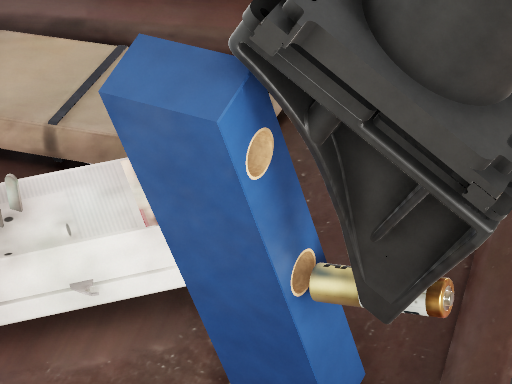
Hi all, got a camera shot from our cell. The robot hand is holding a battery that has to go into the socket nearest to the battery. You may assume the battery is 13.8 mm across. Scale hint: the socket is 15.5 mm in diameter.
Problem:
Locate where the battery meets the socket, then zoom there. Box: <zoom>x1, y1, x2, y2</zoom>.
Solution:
<zoom>240, 180, 440, 380</zoom>
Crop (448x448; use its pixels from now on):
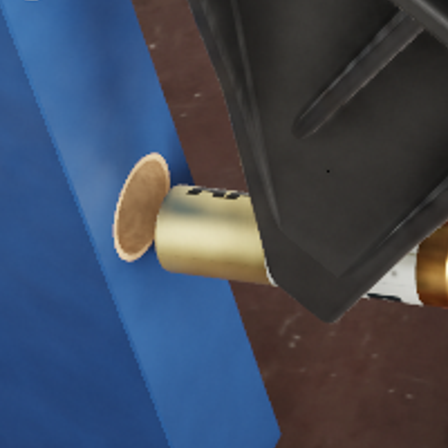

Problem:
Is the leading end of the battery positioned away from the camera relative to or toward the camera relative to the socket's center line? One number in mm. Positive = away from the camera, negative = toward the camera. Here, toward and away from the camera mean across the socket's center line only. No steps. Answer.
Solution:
0.6
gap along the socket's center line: 5.8 mm

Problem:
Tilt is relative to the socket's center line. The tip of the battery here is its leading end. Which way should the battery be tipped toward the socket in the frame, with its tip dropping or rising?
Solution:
rising

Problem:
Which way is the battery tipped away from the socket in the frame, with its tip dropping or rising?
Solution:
dropping
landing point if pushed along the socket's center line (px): (140, 218)
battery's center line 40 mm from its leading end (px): (410, 258)
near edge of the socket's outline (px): (121, 201)

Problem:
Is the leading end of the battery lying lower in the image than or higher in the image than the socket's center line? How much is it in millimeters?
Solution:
lower, 1.8 mm

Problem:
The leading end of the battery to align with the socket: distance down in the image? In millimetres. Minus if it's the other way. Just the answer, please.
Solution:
-1.8

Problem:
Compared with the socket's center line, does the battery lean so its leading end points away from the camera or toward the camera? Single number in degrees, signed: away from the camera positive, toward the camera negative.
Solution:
-1
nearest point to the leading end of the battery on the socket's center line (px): (173, 216)
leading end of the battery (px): (172, 228)
